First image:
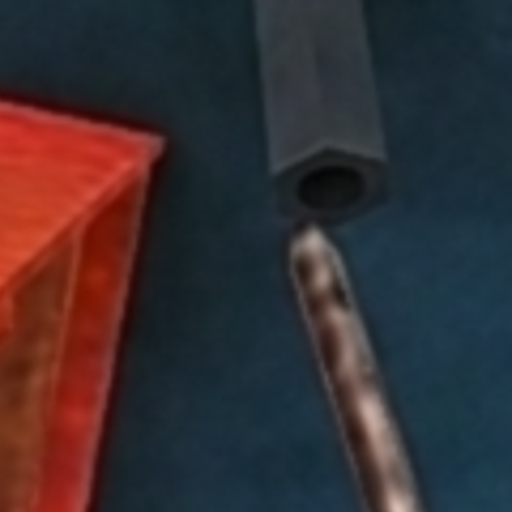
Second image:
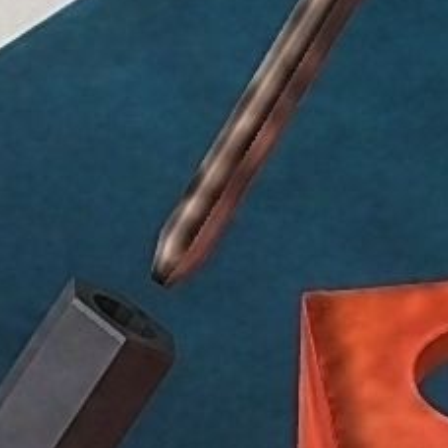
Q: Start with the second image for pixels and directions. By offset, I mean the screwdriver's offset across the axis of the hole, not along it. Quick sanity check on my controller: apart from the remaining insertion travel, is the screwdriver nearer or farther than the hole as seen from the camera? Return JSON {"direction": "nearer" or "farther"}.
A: {"direction": "nearer"}
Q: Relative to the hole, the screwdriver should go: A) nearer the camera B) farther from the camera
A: B
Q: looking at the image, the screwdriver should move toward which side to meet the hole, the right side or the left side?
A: the left side
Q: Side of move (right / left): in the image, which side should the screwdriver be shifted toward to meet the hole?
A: Left
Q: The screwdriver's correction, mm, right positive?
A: -1.0 mm
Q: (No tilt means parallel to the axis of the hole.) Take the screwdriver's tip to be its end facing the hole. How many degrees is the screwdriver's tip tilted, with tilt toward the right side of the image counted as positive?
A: 3°
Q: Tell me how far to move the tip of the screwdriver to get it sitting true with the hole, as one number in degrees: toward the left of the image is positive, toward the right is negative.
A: 3°
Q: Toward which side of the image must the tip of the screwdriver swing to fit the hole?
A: Left
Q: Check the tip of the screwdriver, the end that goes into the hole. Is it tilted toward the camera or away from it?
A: Toward the camera
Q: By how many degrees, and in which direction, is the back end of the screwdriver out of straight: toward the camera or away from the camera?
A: 11°, away from the camera
